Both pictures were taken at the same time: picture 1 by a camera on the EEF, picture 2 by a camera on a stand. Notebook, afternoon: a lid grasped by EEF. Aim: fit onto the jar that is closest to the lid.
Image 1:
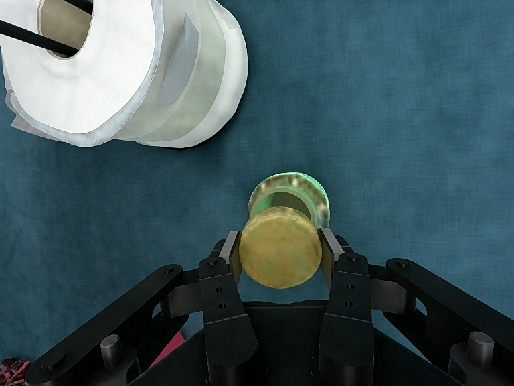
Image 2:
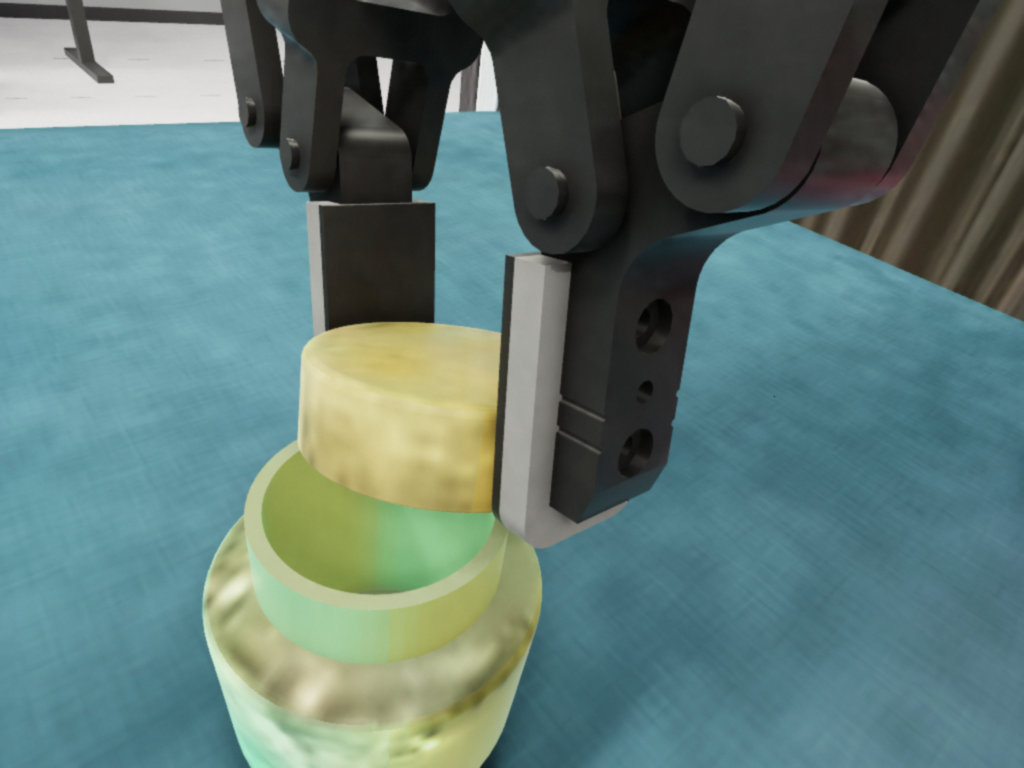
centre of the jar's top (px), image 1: (281,220)
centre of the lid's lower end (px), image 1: (279,241)
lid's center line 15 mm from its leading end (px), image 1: (279,255)
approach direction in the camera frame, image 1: [0.29, -0.14, 0.95]
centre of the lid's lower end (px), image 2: (446,442)
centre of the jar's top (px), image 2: (383,498)
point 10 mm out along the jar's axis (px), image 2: (384,452)
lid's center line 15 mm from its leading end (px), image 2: (456,356)
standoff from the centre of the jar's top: 7 mm
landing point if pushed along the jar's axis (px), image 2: (443,474)
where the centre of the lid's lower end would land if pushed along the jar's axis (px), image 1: (281,238)

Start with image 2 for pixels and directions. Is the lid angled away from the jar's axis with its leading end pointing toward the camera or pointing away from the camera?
toward

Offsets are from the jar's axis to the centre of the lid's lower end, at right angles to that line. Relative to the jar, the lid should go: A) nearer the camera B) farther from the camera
A

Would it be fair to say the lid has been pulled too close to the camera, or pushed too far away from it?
pushed

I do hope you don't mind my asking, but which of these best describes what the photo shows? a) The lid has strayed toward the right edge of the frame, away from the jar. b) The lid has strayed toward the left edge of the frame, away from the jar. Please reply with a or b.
a

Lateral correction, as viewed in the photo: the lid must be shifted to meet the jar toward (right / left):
Left

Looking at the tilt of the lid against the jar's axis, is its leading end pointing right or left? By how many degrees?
left, 2.2 deg

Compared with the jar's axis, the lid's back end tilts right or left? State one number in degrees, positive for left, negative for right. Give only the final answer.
-2.2

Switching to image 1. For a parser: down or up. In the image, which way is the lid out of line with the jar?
down

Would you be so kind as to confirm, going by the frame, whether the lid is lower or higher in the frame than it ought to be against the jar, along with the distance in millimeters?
Lower, 12 mm

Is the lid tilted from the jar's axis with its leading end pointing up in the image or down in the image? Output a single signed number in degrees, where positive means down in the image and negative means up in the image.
-11.0

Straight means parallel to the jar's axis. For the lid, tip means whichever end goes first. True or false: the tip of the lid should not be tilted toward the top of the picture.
True
